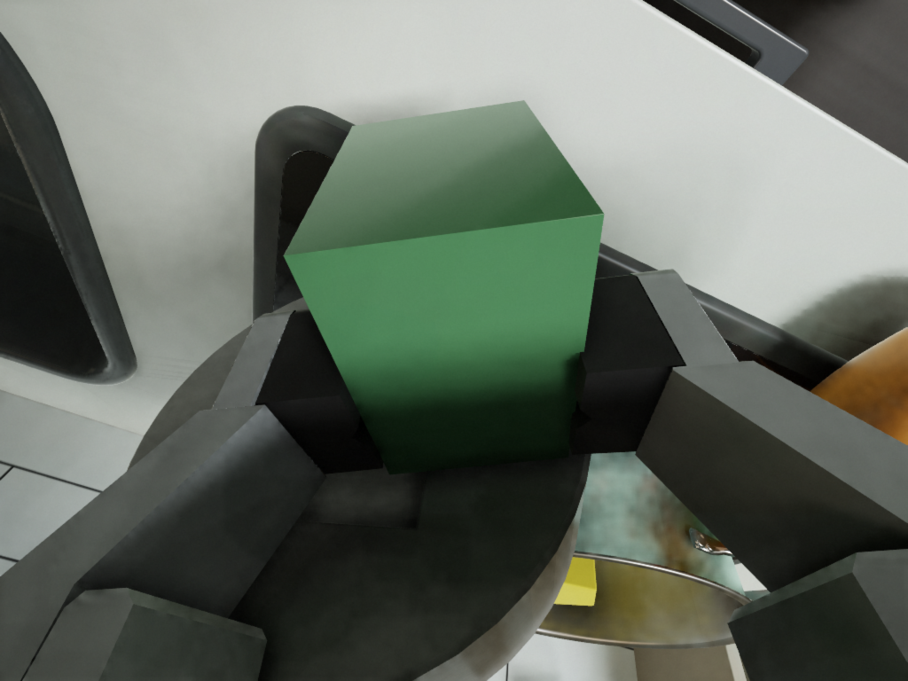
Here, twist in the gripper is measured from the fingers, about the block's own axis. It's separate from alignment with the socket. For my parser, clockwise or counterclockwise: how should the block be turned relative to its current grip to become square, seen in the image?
clockwise

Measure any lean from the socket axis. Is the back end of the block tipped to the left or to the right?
right

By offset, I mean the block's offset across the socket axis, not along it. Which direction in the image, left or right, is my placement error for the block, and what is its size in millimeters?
Right, 21 mm

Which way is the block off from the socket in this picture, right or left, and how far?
Right, 21 mm

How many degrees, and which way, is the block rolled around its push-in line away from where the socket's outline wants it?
9° counterclockwise.

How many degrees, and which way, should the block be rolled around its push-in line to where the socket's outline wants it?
9° clockwise.

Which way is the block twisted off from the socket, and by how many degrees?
Counterclockwise, 9°
